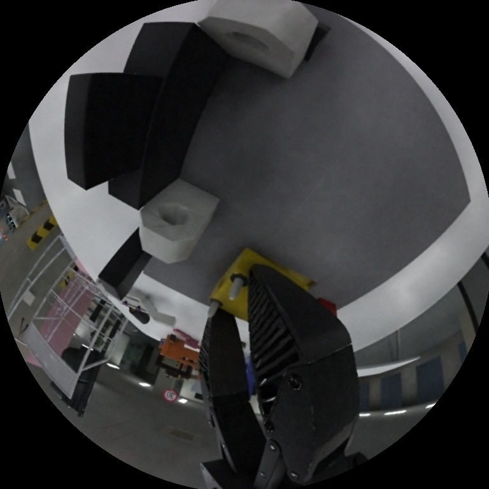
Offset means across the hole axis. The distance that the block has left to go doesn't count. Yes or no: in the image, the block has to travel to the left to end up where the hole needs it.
No

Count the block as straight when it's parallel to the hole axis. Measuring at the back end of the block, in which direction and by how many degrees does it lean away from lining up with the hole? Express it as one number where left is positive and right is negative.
+6.7°

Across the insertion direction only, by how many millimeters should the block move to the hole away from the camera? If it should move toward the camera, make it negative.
+9.6 mm

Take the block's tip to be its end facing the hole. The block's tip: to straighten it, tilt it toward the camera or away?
Toward, by 1.8°.

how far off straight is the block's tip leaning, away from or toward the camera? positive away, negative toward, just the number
+1.8°

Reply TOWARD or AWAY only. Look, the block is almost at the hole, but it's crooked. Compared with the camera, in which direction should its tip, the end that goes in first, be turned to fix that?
TOWARD
